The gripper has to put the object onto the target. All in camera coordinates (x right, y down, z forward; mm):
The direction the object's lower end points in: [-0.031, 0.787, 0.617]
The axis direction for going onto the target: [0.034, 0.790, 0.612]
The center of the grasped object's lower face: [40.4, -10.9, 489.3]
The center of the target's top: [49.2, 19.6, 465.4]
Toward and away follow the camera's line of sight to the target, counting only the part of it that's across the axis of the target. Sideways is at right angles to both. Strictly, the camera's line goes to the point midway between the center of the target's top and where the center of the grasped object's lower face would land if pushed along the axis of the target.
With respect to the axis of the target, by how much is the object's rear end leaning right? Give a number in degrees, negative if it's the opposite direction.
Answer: 3.7
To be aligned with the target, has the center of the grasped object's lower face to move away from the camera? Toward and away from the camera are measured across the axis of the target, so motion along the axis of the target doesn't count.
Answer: No
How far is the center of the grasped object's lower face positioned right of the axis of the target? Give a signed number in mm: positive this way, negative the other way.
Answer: -11.9
